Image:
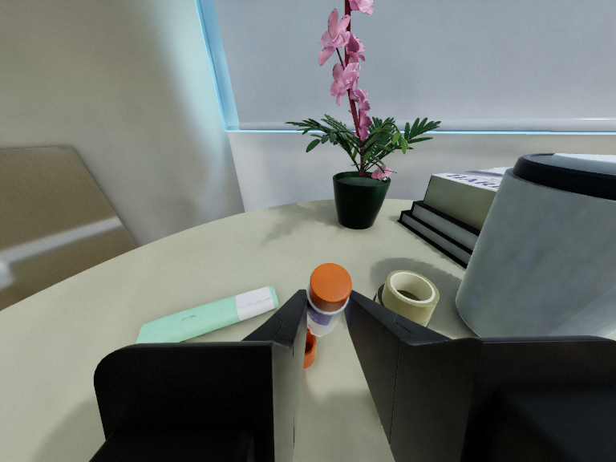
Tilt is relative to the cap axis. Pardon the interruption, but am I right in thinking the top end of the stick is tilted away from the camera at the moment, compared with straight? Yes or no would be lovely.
No
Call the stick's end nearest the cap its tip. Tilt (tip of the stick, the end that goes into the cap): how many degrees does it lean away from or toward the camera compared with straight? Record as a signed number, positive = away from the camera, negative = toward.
21°
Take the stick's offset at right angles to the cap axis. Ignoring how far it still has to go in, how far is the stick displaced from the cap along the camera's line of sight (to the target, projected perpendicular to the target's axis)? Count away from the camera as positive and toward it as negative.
+7.5 mm
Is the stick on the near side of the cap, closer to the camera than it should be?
No
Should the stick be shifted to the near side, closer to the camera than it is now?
Yes
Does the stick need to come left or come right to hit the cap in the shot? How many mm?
Left, 12.7 mm
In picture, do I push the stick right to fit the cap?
No
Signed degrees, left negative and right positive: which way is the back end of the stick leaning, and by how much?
+2°
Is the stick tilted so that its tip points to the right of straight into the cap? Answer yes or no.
no
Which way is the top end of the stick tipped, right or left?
It's tipped right.
